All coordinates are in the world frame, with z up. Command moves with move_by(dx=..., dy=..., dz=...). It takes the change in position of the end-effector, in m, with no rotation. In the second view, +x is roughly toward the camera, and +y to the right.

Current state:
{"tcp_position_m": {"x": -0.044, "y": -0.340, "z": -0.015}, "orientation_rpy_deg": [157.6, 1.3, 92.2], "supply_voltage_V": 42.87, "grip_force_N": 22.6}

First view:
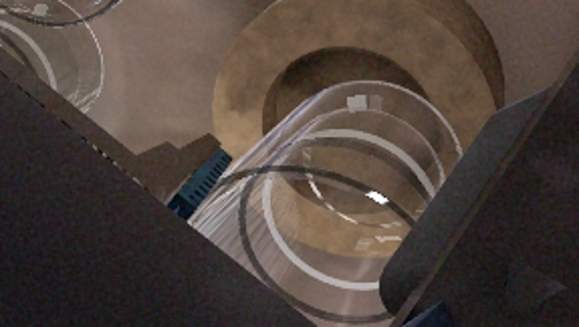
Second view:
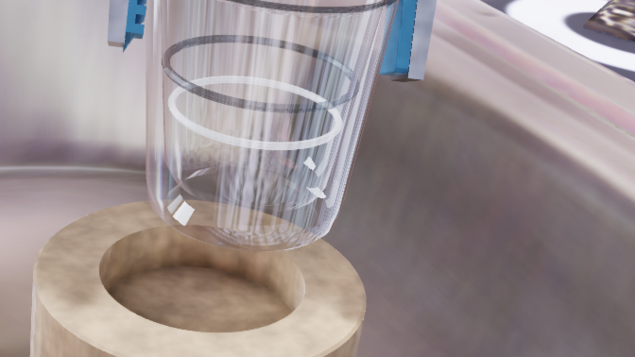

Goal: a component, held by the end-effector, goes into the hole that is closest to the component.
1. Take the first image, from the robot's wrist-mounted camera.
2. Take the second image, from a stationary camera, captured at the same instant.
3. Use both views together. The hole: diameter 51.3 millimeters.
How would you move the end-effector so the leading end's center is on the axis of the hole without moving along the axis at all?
move_by(dx=0.007, dy=-0.008, dz=0.000)

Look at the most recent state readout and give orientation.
[157.6, 1.3, 92.2]

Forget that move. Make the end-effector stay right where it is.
move_by(dx=0.000, dy=0.000, dz=0.000)
